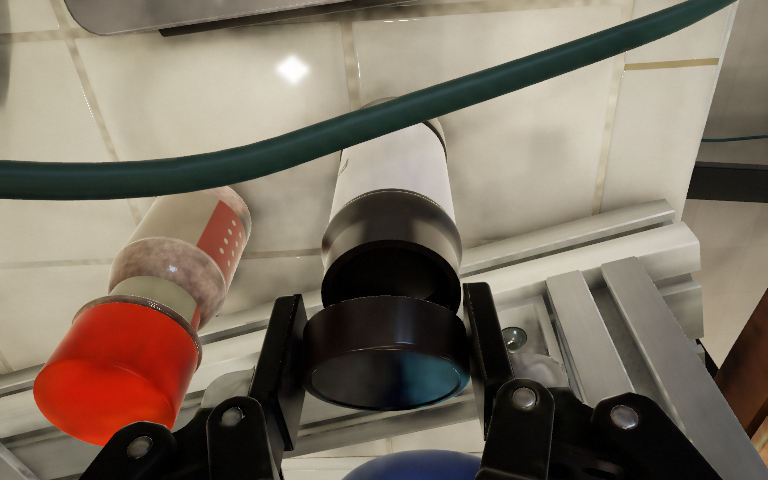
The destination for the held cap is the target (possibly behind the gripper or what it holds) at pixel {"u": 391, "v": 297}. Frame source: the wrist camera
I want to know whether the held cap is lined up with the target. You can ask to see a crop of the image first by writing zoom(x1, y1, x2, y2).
zoom(250, 170, 520, 440)
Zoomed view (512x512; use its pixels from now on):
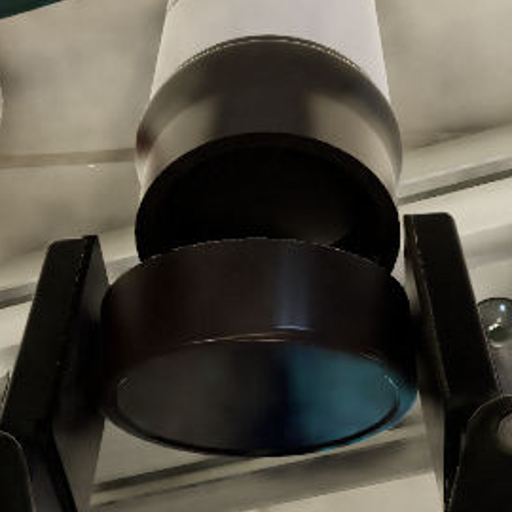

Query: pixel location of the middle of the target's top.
(267, 242)

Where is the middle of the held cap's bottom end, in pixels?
(255, 314)

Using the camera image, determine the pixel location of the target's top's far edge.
(266, 337)

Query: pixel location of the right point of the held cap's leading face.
(408, 313)

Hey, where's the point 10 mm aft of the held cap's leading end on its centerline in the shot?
(255, 379)

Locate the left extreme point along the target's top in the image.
(133, 240)

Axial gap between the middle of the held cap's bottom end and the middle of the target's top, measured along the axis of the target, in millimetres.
9 mm

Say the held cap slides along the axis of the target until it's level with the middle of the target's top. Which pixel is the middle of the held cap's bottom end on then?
(256, 271)

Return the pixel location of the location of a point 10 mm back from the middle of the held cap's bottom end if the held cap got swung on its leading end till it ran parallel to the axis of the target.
(254, 365)

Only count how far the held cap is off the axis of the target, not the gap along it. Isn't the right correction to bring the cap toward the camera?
Yes

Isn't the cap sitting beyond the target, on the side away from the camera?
Yes

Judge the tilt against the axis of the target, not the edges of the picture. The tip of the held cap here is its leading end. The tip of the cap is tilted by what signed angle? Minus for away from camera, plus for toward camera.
+19.5°

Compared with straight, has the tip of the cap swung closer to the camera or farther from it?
closer
